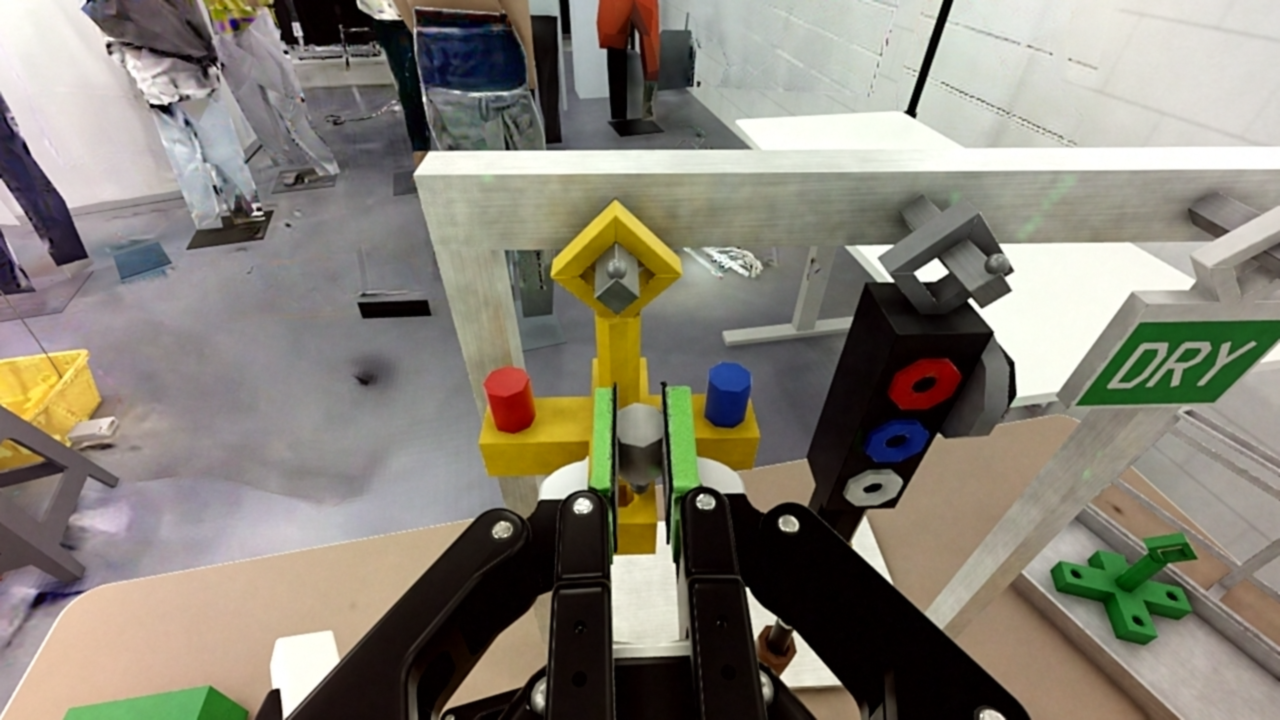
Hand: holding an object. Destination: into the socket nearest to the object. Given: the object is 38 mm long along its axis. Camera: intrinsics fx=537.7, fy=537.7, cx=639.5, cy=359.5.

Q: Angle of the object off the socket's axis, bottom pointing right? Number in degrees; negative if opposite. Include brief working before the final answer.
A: Bottom at (639, 491)
30 mm back along its center line: (639, 439)
If it were straight, that would be at (640, 434)
The difference has a component of 1.3 px left
At about 3.23 px/mm, that's 1.3 / 3.23 = 0.4 mm
Its top leans asin(0.4 / 30) = 1° that way, so its bottom points right
Final answer: +1
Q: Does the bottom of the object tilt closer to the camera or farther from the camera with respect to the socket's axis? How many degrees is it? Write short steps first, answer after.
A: Bottom at (639, 491)
30 mm back along its center line: (639, 439)
If it were straight, that would be at (640, 434)
The difference has a component of 5.1 px closer to the camera
At about 2.49 px/mm, that's 5.1 / 2.49 = 2.0 mm
Its top leans asin(2.0 / 30) = 4° that way, so its bottom points farther from the camera
Final answer: farther, 4°
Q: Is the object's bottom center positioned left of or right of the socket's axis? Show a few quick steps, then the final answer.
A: Bottom at (639, 491), socket at (621, 493)
Gap along the axis ≈ 1.4 mm
Pushed straight in, it lands at (639, 493)
Its miss has a component of 18.1 px right
Scale that way ≈ 2.86 px/mm
Offset = 18.1 / 2.86 = 6.3 mm
Final answer: right
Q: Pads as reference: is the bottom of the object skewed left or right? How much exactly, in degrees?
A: right, 1°
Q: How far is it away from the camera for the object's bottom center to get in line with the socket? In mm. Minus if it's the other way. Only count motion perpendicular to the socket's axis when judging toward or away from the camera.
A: +0.2
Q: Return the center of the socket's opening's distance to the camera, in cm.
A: 19.4 cm
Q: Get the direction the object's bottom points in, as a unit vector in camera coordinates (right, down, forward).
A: [0.00, 0.70, 0.71]
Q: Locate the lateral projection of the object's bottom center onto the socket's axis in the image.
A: (621, 490)
